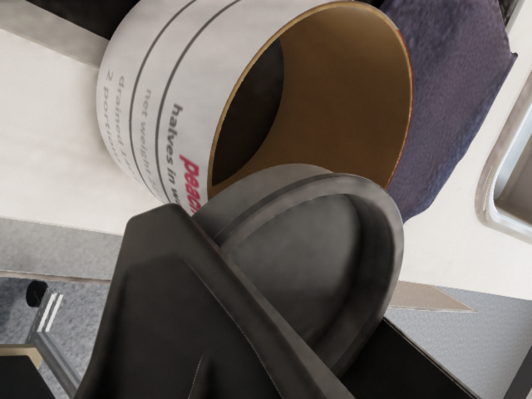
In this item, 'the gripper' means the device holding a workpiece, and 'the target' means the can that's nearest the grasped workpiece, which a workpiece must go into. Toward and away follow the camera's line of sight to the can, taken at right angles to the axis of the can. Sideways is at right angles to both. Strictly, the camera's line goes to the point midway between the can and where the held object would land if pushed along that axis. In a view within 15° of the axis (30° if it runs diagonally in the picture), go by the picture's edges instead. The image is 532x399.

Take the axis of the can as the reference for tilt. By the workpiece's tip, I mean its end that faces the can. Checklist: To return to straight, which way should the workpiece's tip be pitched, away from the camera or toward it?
The tip should be pitched 2° toward the camera.
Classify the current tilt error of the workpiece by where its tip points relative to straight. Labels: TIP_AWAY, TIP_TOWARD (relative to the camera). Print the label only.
TIP_AWAY
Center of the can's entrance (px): (323, 149)
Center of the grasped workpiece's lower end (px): (259, 288)
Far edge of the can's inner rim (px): (379, 196)
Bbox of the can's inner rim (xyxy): [211, 7, 408, 271]
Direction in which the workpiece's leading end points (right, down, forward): [-0.60, -0.43, 0.67]
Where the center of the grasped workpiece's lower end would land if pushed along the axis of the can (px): (247, 279)
